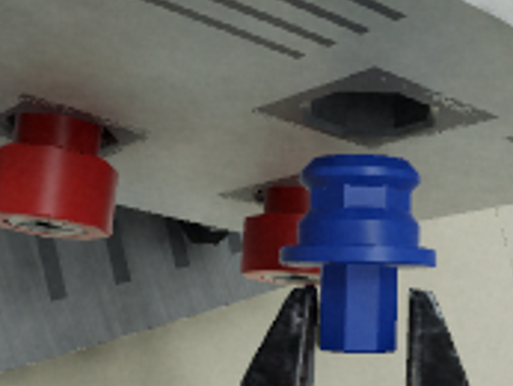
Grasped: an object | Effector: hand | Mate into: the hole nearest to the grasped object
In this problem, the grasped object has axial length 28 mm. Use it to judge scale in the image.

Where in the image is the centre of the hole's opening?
(368, 113)

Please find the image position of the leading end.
(360, 161)

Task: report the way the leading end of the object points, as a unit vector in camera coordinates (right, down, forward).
[0.02, -0.98, 0.21]

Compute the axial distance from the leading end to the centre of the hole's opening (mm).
8.3 mm

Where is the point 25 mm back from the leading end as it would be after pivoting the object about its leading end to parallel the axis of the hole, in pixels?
(353, 329)

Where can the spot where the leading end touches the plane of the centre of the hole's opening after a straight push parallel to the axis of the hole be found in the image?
(362, 108)

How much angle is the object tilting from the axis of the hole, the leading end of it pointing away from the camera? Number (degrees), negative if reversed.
-7

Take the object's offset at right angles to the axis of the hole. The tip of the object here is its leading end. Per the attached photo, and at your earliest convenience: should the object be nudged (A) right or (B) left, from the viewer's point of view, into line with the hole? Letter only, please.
A

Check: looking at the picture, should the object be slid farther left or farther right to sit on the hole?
Farther right

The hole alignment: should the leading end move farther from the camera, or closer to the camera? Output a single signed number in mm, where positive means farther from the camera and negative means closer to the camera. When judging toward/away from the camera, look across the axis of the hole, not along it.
2.0

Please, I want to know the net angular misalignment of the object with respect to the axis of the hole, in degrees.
8 deg
